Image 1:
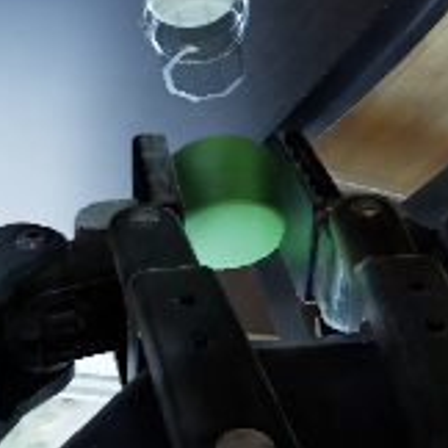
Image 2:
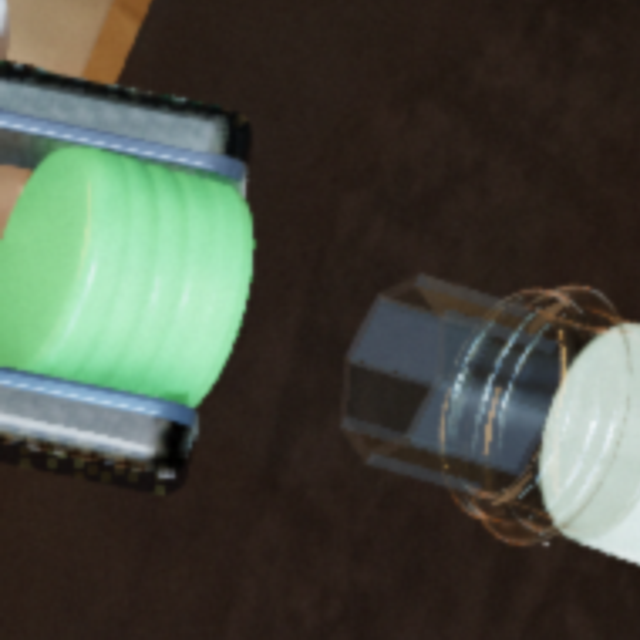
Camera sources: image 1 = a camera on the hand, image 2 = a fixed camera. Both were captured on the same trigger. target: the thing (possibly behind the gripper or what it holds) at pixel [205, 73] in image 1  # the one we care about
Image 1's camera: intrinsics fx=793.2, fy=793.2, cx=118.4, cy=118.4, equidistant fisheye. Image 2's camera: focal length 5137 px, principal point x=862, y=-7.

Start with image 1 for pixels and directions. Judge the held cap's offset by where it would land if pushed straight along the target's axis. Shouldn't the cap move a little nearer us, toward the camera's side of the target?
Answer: Yes
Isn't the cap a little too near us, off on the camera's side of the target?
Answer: No
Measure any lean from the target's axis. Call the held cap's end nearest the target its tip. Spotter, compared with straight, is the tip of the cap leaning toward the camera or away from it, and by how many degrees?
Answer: Away from the camera, 6°
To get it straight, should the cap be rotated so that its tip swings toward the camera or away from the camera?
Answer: Toward the camera
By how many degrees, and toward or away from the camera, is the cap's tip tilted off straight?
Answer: 6 degrees, away from the camera.
